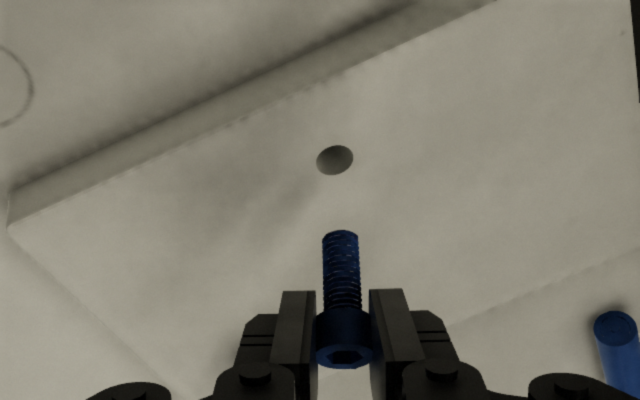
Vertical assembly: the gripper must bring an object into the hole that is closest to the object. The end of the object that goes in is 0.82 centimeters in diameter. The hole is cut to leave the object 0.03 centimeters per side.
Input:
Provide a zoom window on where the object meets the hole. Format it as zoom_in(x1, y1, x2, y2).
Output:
zoom_in(170, 40, 510, 380)
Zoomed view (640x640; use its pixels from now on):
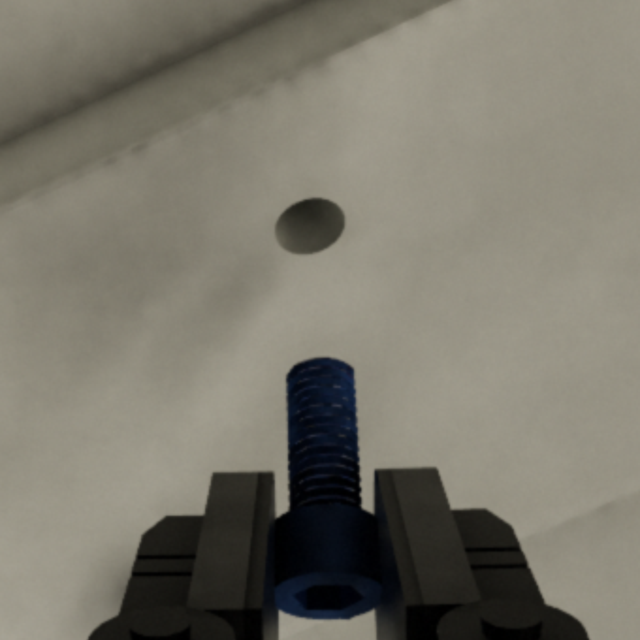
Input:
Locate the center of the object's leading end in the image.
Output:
(320, 373)
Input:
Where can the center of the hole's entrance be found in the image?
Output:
(310, 227)
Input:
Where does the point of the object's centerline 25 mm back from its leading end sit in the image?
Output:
(326, 567)
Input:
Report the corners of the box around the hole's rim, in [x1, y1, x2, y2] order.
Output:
[275, 199, 344, 254]
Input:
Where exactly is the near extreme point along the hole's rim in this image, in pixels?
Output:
(301, 201)
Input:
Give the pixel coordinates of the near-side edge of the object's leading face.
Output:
(312, 355)
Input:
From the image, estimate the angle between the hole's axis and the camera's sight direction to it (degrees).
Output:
42°
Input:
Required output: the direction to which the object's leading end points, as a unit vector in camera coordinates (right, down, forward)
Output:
[-0.01, -0.81, 0.58]
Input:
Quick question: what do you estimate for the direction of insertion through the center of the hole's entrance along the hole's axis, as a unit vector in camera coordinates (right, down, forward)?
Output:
[-0.22, -0.66, 0.72]
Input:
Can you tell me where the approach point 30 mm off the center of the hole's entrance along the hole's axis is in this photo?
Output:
(371, 394)
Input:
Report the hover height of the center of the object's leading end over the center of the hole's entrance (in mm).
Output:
20.6 mm
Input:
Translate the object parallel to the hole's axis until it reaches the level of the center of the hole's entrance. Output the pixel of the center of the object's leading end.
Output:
(282, 261)
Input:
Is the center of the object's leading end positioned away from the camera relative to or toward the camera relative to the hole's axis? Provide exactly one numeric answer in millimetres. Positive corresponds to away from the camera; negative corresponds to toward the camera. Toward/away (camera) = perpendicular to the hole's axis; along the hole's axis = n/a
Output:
4.0
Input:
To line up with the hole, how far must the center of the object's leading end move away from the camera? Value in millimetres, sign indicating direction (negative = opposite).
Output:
-4.0
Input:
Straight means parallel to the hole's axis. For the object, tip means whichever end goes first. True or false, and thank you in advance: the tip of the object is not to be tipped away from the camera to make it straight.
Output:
False
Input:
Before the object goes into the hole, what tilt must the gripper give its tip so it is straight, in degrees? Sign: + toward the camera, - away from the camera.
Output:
-9°
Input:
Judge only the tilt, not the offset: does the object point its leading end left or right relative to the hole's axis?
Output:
right
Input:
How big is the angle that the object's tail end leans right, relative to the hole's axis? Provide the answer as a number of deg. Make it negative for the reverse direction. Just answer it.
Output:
-14
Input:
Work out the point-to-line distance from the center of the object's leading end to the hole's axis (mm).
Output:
6.3 mm
